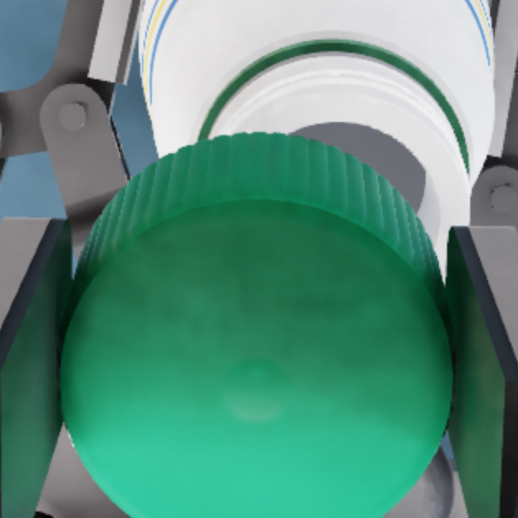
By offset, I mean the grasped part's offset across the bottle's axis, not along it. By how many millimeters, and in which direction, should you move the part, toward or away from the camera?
0.9 mm toward the camera
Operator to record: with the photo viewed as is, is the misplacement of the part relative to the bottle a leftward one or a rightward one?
Leftward
